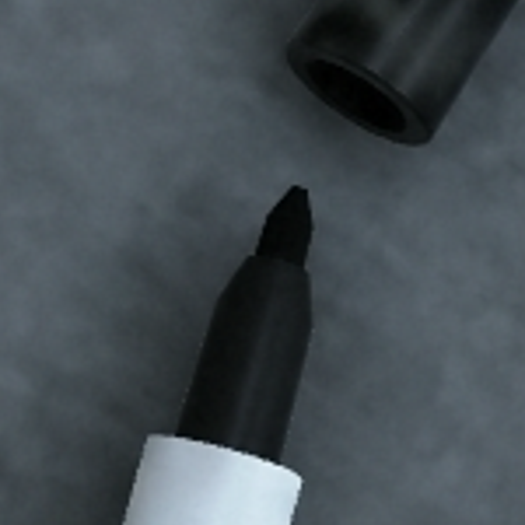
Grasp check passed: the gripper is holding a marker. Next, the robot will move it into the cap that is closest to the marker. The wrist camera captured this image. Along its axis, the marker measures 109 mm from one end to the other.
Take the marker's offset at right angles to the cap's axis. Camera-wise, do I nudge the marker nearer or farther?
farther
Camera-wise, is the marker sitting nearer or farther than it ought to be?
nearer
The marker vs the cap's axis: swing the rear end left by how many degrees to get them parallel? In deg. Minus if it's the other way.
17
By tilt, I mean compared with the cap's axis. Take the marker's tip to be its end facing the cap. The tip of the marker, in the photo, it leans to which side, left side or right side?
left
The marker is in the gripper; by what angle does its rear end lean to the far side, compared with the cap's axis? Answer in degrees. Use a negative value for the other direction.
-5
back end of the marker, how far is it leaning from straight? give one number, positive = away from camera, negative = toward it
-5°
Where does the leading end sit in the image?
(299, 188)
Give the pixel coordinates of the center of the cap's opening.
(355, 97)
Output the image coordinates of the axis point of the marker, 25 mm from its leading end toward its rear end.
(217, 485)
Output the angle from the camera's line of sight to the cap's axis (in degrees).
73°
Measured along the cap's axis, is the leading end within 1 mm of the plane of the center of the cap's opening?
No
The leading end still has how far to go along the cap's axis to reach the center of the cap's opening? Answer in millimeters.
9.7 mm
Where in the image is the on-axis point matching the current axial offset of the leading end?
(293, 191)
